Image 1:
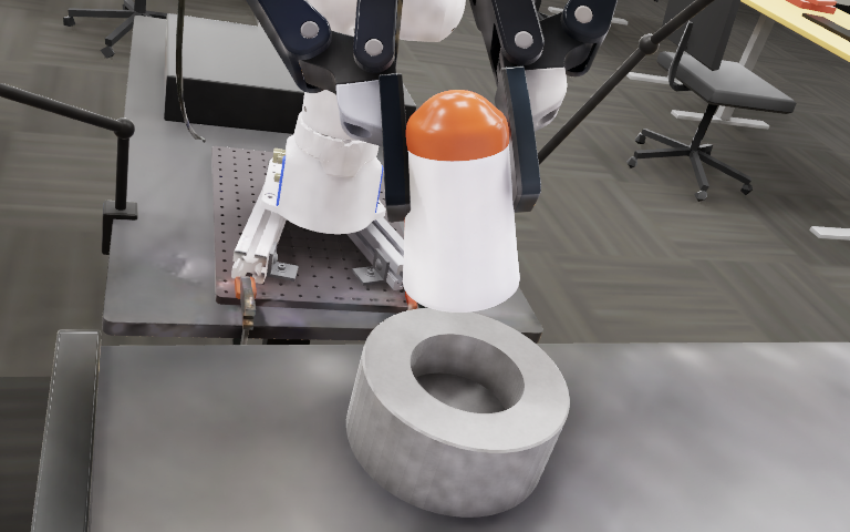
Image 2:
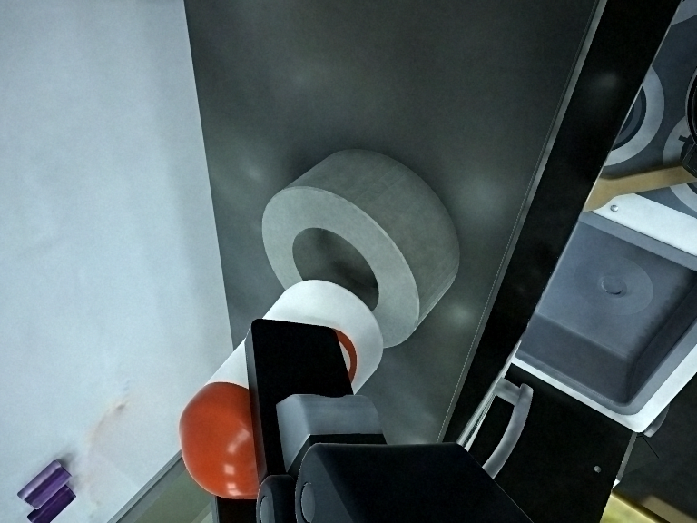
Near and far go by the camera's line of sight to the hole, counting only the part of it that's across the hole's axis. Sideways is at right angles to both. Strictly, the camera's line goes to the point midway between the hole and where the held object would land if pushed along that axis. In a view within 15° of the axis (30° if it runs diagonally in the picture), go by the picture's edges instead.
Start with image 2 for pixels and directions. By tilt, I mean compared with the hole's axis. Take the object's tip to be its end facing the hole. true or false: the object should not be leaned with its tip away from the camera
true
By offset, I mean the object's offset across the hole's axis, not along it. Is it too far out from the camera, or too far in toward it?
Too far in toward the camera, 9.5 mm.
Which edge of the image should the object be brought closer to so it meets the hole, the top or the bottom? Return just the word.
top
